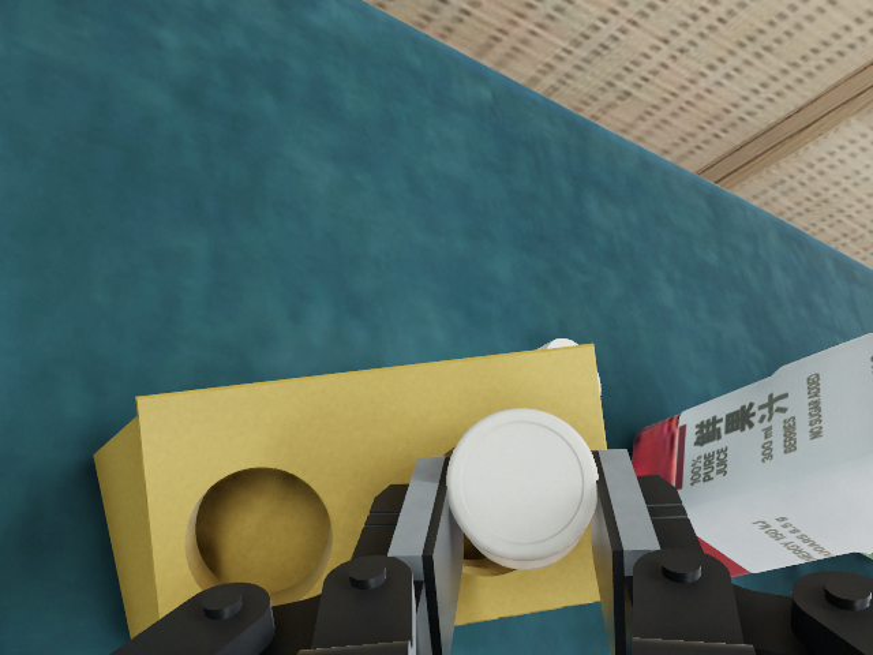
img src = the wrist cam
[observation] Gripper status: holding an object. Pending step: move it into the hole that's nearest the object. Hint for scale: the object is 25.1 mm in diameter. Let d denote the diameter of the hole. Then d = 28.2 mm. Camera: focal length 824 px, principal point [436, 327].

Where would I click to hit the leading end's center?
[523, 502]
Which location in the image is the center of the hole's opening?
[489, 506]
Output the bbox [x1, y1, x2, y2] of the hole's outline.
[420, 436, 555, 576]
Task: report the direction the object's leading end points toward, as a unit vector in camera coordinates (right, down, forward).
[0.11, 0.33, 0.94]
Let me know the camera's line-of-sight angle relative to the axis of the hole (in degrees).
15
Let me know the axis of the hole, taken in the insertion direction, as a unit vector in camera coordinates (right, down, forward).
[-0.16, 0.06, 0.99]
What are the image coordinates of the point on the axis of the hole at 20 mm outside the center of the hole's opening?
[513, 523]
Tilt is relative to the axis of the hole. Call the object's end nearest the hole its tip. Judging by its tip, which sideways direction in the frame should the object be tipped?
Left
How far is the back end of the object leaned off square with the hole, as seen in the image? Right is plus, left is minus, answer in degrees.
-15°
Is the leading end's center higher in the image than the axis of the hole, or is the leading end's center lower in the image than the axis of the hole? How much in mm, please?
2 mm higher
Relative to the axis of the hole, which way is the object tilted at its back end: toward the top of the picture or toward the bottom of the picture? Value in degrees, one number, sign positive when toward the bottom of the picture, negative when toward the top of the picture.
-16
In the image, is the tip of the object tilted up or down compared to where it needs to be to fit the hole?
down
